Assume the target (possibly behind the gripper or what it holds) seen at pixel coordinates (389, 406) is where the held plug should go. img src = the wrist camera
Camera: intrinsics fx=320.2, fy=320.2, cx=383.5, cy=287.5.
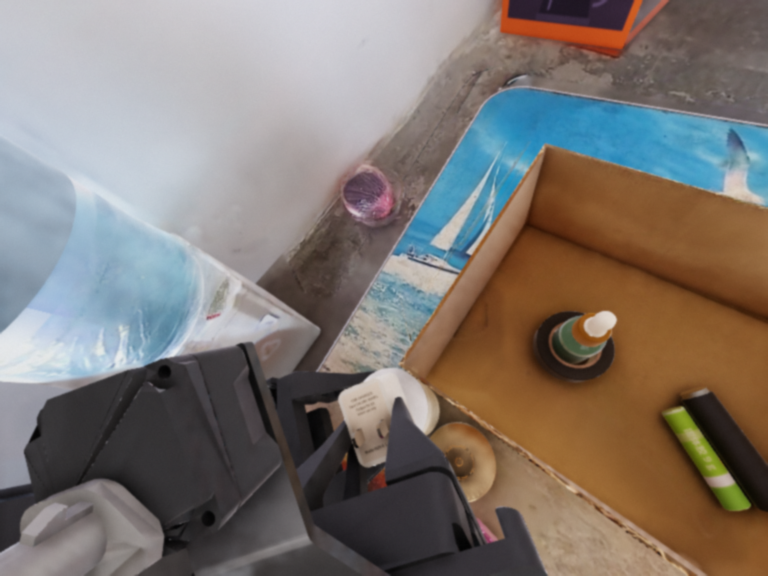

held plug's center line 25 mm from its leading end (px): (380, 413)
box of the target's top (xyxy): [353, 368, 427, 448]
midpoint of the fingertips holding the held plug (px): (378, 414)
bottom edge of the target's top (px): (389, 449)
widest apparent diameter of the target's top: 81 px
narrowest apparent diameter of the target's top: 73 px
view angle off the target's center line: 13 degrees
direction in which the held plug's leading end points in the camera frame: [0.20, 0.19, 0.96]

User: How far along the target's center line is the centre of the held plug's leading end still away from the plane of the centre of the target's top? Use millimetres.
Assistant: Hard to tell when looking along the axis: probably 0 to 19 mm. A side view would settle it.
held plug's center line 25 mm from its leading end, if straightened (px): (378, 405)
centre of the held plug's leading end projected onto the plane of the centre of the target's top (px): (389, 406)

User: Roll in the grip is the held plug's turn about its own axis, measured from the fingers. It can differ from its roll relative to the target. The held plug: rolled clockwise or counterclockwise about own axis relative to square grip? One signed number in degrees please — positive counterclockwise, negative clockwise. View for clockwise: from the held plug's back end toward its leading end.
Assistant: 2

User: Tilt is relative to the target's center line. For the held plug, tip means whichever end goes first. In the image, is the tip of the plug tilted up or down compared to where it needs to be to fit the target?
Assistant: up

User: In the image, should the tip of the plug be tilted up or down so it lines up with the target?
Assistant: down

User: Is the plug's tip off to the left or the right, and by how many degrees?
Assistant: The left, 2°

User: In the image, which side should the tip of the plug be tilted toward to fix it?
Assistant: Right
